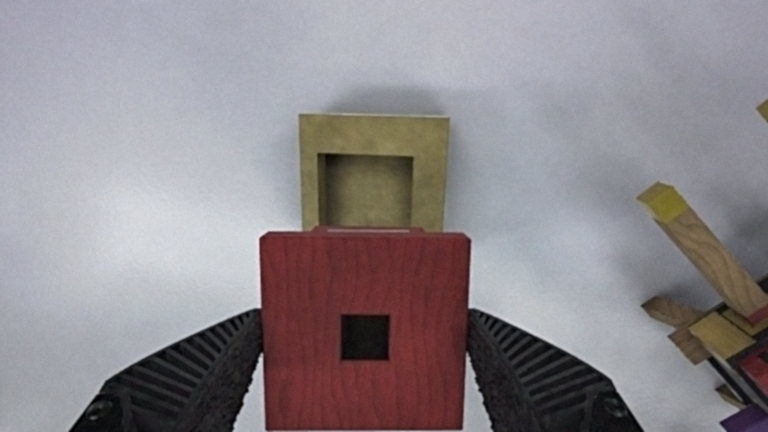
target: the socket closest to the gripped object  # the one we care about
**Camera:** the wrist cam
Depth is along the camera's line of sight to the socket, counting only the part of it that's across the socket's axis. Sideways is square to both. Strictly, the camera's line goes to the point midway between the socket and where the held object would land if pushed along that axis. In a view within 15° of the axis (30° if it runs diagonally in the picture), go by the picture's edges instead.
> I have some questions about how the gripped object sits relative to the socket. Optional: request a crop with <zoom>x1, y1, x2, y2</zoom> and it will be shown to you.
<zoom>230, 100, 550, 420</zoom>
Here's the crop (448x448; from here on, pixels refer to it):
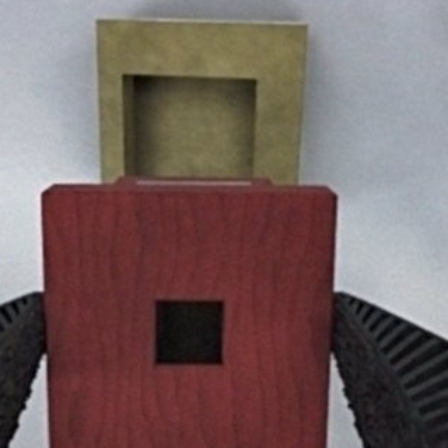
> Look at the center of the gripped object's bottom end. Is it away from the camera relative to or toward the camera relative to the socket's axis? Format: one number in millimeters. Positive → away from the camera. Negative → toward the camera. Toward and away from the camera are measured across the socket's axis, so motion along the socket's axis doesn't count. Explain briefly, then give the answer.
Leading end at x=193, y=250, socket at x=187, y=142
Gap along the axis ≈ 41.2 mm
Pushed straight in, it lands at x=209, y=211
Its miss has a component of 50.2 px away from the camera
Scale that way ≈ 2.22 px/mm
Offset = 50.2 / 2.22 = 22.6 mm
=> 22.6
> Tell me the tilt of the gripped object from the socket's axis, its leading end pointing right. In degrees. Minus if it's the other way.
-4
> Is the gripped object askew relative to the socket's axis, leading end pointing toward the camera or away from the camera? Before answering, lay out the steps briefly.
Leading end at x=193, y=250
50 mm back along its center line: x=190, y=304
If it were straight, that would be at x=164, y=323
The difference has a component of 27.4 px toward the camera
At about 3.2 px/mm, that's 27.4 / 3.2 = 8.6 mm
Its rear end leans asin(8.6 / 50) = 10° that way, so its leading end points away from the camera
=> Away
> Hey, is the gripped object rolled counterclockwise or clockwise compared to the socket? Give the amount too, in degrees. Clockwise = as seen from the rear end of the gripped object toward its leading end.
Counterclockwise, 1 degree
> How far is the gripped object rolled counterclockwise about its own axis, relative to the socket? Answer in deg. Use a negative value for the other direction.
1
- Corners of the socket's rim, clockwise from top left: x=121, y=73, x=257, y=78, x=251, y=209, x=124, y=201
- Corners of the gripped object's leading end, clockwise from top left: x=118, y=176, x=270, y=177, x=266, y=321, x=120, y=320
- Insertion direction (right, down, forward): [0.12, -0.26, 0.96]
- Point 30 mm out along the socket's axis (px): x=174, y=161
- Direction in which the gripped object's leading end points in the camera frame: [-0.02, -0.14, 0.99]
